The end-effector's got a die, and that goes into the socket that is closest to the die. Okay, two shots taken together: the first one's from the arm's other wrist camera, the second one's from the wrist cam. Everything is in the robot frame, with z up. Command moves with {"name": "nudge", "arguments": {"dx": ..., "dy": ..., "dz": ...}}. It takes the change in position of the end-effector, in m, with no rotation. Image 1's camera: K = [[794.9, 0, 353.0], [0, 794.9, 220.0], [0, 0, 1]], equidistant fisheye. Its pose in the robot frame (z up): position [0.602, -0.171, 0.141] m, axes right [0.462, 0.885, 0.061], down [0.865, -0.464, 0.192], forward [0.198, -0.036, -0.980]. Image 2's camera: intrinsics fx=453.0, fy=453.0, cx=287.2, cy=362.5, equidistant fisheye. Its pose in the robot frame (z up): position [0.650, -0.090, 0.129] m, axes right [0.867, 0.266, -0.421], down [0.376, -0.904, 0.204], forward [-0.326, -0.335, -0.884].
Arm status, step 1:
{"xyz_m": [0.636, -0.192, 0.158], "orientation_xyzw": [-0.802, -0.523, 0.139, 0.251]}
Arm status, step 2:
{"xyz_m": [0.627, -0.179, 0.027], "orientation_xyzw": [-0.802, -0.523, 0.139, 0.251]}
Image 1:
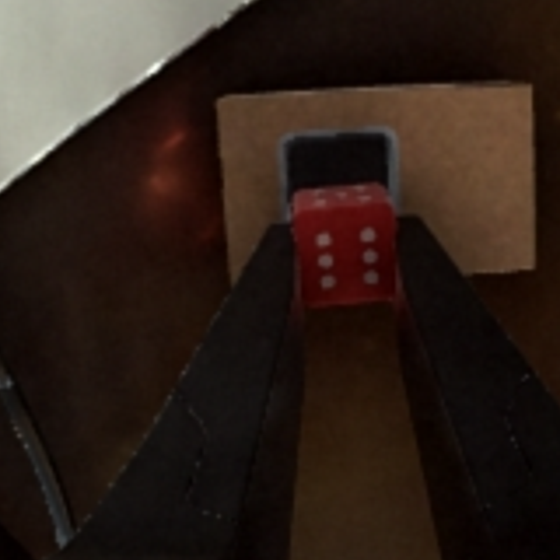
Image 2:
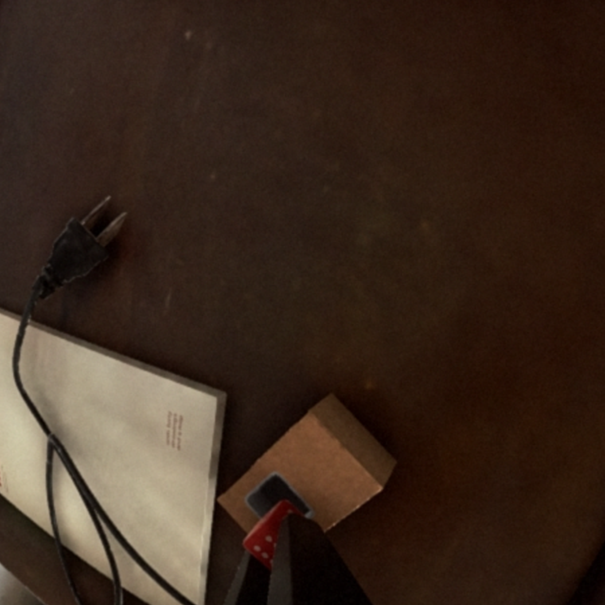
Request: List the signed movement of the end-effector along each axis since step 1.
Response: [-0.009, 0.013, -0.131]

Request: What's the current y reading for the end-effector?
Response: -0.179
